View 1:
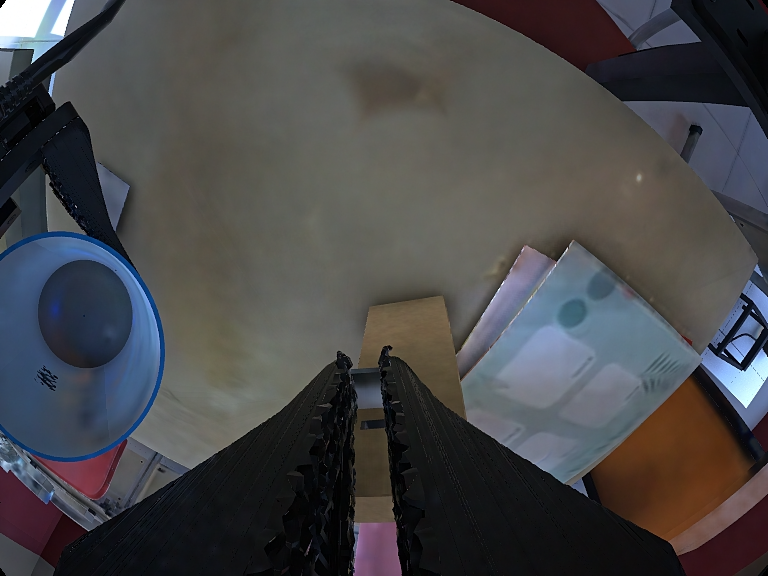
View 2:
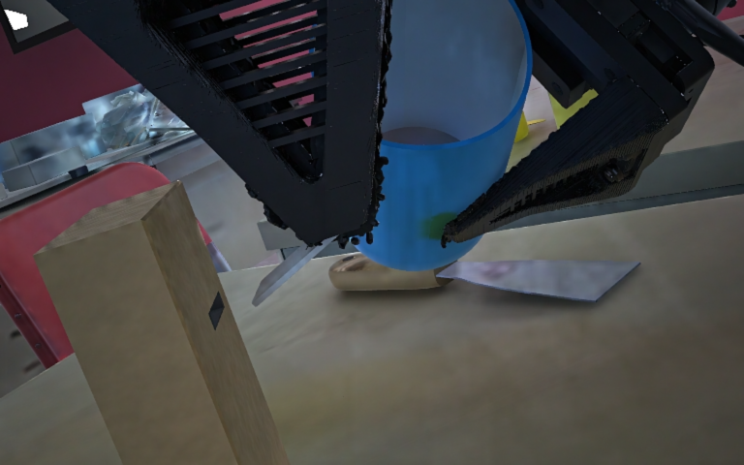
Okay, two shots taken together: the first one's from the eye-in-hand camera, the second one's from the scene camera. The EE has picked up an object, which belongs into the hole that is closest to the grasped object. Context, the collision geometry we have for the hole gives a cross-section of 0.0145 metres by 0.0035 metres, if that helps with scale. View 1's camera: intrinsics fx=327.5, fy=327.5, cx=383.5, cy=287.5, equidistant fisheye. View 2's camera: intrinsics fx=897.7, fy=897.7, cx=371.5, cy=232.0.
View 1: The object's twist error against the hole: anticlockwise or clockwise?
The twist error is anticlockwise.
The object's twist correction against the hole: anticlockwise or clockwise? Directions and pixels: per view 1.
The twist correction is clockwise.
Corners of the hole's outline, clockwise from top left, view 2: (218, 293), (223, 307), (215, 327), (209, 313)
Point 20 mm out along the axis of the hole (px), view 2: (298, 283)
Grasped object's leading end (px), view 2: (257, 294)
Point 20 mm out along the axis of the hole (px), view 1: (371, 385)
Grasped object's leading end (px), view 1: (374, 406)
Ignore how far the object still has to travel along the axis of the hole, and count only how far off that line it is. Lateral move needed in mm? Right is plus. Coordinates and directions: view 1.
1.5 mm
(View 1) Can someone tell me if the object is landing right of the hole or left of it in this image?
It's landing left of it.
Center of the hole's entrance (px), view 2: (216, 310)
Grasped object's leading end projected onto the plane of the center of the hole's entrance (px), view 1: (380, 424)
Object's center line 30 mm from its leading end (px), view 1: (367, 372)
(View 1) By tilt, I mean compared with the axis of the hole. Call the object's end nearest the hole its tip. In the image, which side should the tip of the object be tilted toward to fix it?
Right
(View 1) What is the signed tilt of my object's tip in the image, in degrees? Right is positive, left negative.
-3°
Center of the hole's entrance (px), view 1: (384, 423)
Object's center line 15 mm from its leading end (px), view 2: (302, 255)
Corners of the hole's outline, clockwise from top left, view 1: (365, 421), (404, 418), (404, 425), (364, 428)
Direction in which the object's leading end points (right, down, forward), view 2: [-0.72, 0.62, 0.31]
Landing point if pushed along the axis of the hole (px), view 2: (217, 307)
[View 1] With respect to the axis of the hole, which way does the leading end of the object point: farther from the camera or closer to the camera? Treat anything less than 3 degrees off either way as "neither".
Farther
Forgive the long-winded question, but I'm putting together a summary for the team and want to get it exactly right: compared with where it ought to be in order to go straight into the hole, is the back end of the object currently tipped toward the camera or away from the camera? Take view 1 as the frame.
Toward
